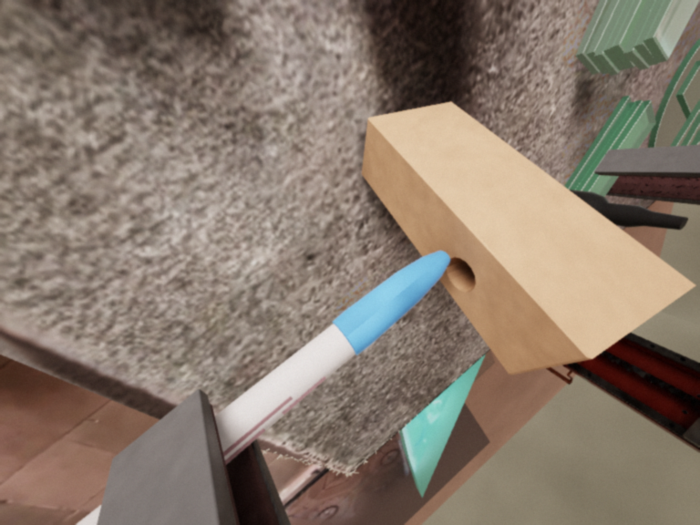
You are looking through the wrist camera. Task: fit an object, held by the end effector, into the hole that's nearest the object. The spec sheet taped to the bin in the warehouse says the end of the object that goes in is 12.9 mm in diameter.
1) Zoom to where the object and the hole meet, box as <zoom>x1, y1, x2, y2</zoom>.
<zoom>340, 170, 510, 340</zoom>
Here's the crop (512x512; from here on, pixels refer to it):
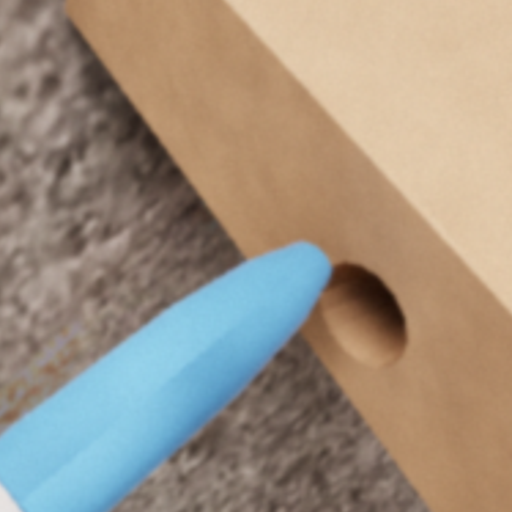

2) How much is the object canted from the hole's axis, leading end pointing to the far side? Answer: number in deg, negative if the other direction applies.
0

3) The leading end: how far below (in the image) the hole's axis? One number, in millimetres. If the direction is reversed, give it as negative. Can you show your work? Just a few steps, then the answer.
Leading end at (317, 256), hole at (360, 315)
Gap along the axis ≈ 4.6 mm
Pushed straight in, it lands at (346, 244)
Its miss has a component of 70.6 px toward the top of the picture
Scale that way ≈ 7.98 px/mm
Offset = 70.6 / 7.98 = 8.8 mm
=> -8.8

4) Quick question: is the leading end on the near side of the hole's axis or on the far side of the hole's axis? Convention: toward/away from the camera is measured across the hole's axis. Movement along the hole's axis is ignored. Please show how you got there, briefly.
Leading end at (317, 256), hole at (360, 315)
Gap along the axis ≈ 4.6 mm
Pushed straight in, it lands at (346, 244)
Its miss has a component of 19.8 px to the near side
Scale that way ≈ 5.22 px/mm
Offset = 19.8 / 5.22 = 3.8 mm
=> Near side

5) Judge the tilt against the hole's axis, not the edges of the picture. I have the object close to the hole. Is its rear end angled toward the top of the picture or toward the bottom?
Bottom

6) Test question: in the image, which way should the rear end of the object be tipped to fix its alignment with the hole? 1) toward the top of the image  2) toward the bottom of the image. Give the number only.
1
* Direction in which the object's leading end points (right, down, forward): [0.78, -0.55, 0.31]
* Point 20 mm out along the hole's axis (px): (233, 372)
